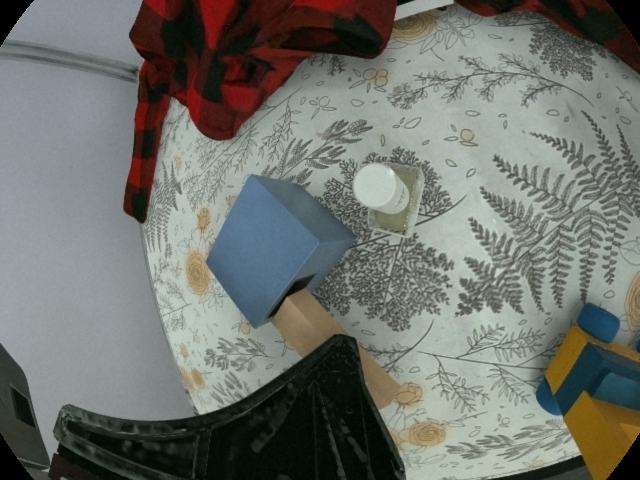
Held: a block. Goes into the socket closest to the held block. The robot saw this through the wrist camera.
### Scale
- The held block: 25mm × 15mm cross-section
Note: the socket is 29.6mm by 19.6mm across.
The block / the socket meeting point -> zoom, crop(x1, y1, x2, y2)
crop(230, 260, 440, 470)
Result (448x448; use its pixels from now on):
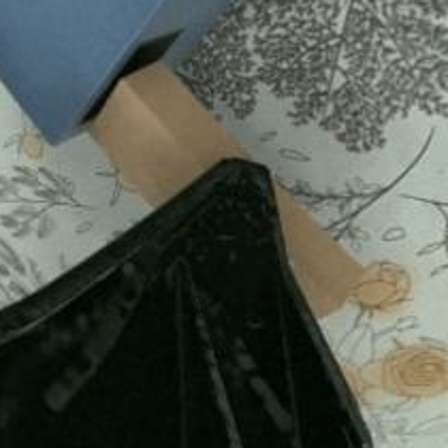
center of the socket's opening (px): (130, 78)
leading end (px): (122, 96)
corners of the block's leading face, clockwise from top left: (120, 78), (160, 58), (124, 112), (86, 132)
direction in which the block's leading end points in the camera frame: [-0.67, -0.66, 0.35]
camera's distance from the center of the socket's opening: 14.5 cm
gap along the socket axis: 2.0 mm
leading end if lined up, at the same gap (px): (135, 83)
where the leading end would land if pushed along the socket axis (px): (117, 91)

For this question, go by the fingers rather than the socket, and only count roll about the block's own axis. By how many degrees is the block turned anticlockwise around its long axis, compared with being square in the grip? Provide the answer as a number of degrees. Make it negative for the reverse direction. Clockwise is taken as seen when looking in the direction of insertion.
0.6

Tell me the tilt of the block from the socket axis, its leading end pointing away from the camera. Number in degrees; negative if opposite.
1.2

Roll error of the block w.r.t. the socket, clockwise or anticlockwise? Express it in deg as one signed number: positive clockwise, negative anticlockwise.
-11.0

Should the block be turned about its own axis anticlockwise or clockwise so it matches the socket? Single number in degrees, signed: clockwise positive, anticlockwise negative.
11.0

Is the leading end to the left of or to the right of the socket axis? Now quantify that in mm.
left, 4.8 mm

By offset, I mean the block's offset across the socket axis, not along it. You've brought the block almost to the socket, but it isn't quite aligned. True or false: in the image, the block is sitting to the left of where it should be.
True
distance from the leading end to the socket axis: 5.0 mm
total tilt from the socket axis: 1.3°
